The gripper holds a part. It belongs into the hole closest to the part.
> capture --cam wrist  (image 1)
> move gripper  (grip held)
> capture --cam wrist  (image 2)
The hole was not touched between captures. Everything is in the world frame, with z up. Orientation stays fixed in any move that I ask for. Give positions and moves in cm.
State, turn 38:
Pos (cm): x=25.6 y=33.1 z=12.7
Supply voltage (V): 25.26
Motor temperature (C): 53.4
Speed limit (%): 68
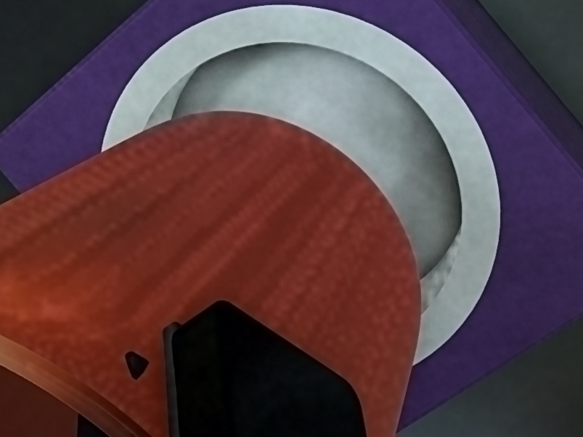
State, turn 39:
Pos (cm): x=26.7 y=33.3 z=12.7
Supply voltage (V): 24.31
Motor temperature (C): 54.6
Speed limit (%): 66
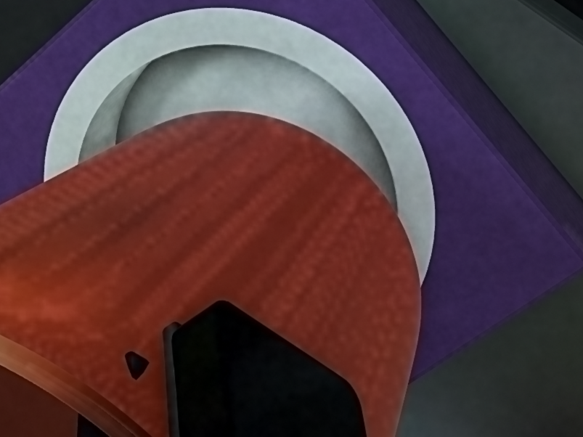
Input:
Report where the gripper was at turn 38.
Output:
x=25.6 y=33.1 z=12.7
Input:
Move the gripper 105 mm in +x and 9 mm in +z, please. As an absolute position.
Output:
x=37.2 y=33.3 z=13.6
